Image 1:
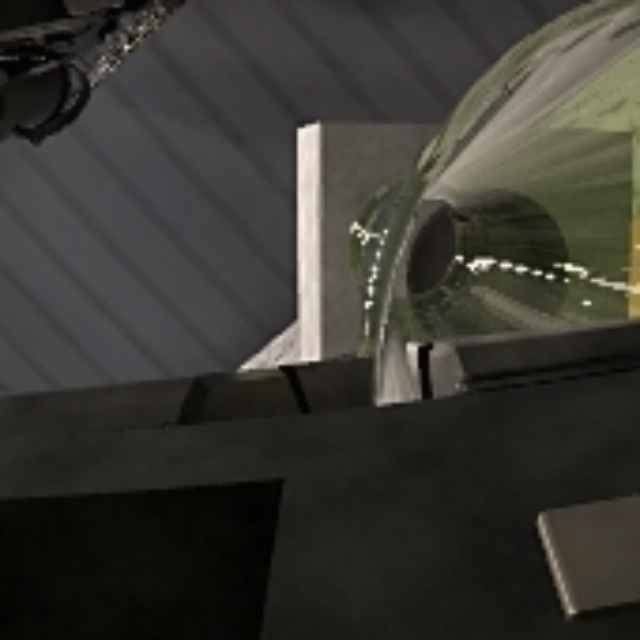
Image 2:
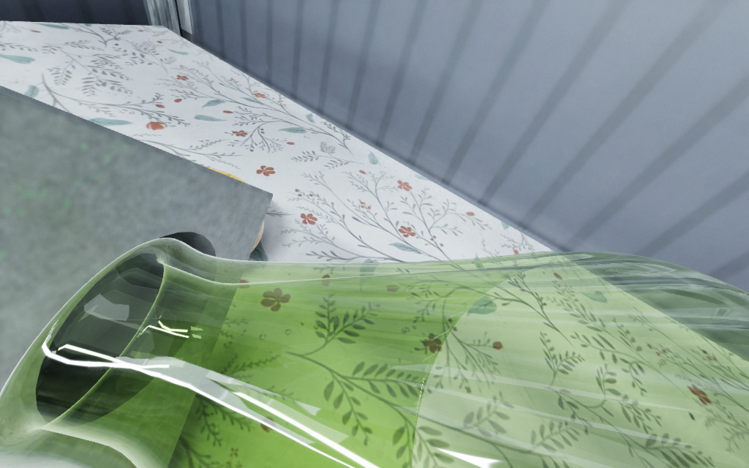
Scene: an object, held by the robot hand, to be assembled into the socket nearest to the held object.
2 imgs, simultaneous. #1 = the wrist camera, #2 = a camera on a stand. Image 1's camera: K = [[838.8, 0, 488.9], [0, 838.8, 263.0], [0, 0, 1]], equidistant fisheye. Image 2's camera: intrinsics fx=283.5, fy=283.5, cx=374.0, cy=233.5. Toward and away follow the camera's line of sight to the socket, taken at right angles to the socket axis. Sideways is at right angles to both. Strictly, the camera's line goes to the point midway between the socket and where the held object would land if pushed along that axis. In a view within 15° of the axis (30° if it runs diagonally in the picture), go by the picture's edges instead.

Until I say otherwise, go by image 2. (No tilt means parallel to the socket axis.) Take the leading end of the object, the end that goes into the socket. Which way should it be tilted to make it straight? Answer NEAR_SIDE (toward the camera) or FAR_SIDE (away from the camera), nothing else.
FAR_SIDE

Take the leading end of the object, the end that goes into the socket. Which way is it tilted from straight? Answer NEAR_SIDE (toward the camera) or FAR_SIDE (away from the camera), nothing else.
NEAR_SIDE

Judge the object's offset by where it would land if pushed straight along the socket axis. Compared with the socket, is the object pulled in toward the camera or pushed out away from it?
Pulled in

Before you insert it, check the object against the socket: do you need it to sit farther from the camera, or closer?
Farther
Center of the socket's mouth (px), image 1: [490, 274]
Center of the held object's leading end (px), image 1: [409, 245]
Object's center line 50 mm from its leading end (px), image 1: [548, 295]
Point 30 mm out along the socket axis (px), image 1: [540, 293]
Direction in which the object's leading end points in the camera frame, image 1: [-0.54, -0.18, 0.82]
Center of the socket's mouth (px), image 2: [153, 319]
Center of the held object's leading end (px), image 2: [105, 331]
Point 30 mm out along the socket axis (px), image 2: [282, 370]
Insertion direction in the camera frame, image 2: [-0.93, -0.36, 0.01]
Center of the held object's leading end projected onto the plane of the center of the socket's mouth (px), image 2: [53, 311]
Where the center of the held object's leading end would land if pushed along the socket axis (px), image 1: [401, 242]

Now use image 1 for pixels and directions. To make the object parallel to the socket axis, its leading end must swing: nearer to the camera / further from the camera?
Further

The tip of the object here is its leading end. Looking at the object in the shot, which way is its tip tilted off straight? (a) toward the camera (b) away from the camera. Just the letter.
a

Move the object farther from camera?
Yes

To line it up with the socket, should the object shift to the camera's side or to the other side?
the other side
